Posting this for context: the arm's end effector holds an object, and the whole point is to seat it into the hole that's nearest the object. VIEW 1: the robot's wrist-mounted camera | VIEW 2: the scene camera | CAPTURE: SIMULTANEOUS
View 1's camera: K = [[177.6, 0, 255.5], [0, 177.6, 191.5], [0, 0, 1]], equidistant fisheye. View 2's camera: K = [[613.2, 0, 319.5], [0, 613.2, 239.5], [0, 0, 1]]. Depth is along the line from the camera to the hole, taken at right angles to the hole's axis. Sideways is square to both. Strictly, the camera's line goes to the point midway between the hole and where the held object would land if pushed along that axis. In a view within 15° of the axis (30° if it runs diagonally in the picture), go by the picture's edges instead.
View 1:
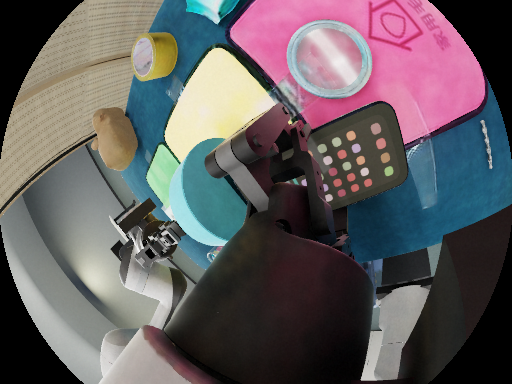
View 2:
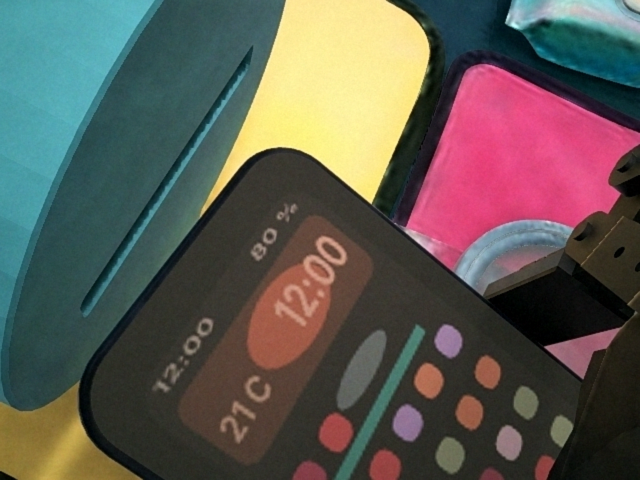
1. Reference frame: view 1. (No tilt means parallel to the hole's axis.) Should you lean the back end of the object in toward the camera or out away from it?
toward
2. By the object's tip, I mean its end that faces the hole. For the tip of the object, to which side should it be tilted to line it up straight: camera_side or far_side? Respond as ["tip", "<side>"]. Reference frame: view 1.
["tip", "far_side"]
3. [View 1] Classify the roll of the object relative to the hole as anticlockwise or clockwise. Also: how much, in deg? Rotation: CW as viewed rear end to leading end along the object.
anticlockwise, 1 deg
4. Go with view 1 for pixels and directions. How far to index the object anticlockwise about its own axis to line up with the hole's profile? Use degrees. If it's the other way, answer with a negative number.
-1
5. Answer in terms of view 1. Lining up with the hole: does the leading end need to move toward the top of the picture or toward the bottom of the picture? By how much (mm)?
up, 25.9 mm
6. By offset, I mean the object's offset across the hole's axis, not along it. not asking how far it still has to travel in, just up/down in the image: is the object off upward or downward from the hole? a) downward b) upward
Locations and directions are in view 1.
a
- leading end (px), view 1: (250, 203)
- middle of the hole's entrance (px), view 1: (235, 185)
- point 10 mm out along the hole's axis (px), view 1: (240, 182)
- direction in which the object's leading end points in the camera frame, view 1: [-0.80, 0.35, 0.49]
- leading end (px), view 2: (171, 253)
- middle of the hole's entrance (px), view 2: (176, 169)
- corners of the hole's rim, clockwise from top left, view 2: (254, 41), (249, 67), (85, 319), (78, 306)
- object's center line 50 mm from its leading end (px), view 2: (340, 378)
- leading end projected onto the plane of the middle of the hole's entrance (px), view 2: (124, 229)
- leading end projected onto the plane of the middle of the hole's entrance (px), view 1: (243, 206)
